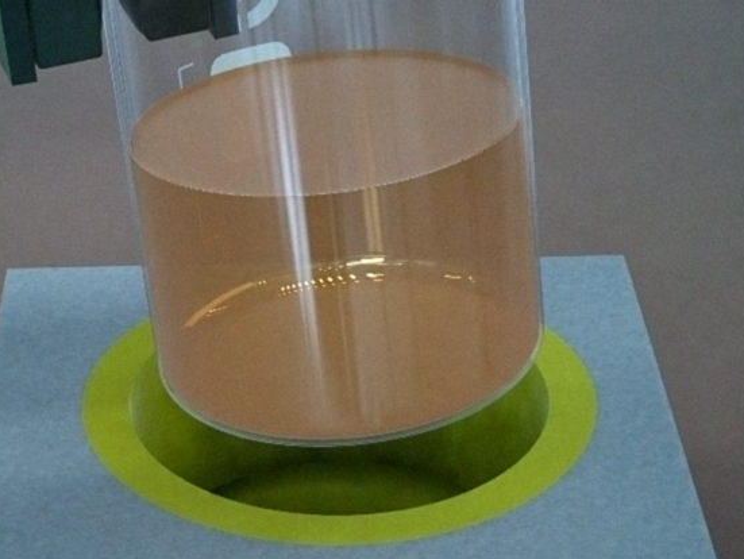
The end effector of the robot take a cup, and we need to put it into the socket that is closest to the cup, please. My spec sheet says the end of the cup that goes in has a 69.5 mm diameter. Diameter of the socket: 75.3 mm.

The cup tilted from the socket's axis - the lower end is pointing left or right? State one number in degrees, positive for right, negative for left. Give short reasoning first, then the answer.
Lower end at (352, 361)
50 mm back along its center line: (323, 99)
If it were straight, that would be at (351, 106)
The difference has a component of 28.6 px left
At about 5.93 px/mm, that's 28.6 / 5.93 = 4.8 mm
Its back end leans asin(4.8 / 50) = 6° that way, so its lower end points right
Answer: 6
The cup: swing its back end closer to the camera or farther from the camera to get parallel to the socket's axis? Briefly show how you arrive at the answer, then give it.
If it were straight, the cup would be seen about 59° from end-on
It's seen about 63° from end-on
Its back end leans 63 - 59 = 4° farther from the camera, so its lower end points closer to the camera
Answer: Closer
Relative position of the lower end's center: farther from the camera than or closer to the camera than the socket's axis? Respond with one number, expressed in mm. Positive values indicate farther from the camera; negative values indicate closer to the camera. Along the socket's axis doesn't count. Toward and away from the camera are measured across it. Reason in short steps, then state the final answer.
Lower end at (352, 361), socket at (338, 395)
Gap along the axis ≈ 5.0 mm
Pushed straight in, it lands at (352, 385)
Its miss has a component of 9.8 px farther from the camera
Scale that way ≈ 2.91 px/mm
Offset = 9.8 / 2.91 = 3.4 mm
Answer: 3.4
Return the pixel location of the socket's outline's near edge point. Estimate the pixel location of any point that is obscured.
(338, 515)
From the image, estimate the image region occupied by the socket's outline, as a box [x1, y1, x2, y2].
[129, 293, 547, 515]
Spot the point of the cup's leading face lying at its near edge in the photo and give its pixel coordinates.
(351, 451)
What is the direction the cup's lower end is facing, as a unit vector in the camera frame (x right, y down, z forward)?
[0.11, 0.88, 0.46]
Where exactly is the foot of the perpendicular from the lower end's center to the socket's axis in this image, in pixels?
(338, 371)
